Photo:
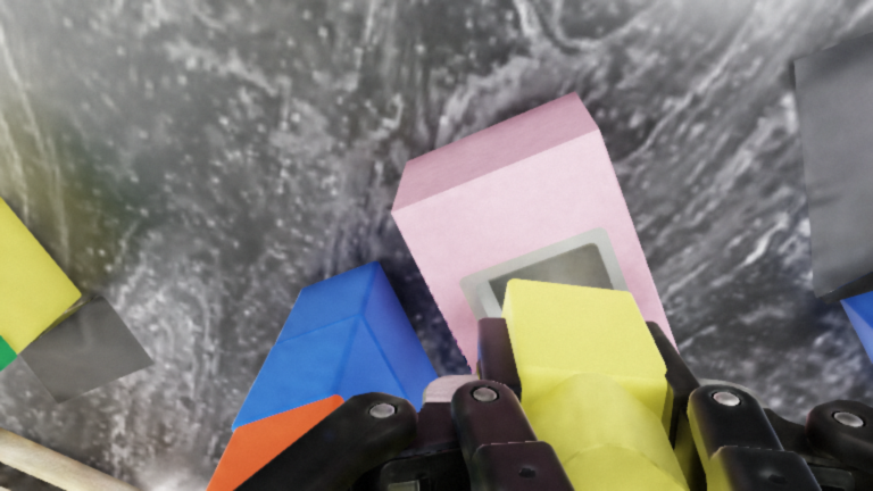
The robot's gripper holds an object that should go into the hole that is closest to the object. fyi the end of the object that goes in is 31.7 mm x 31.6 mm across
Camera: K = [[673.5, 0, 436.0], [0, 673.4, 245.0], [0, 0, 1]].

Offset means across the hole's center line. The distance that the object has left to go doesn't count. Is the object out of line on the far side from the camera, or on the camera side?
On the camera side, 3 mm.
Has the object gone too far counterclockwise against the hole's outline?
No
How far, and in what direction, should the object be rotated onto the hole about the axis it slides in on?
30.7 degrees counterclockwise
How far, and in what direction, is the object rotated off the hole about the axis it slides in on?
30.7 degrees clockwise
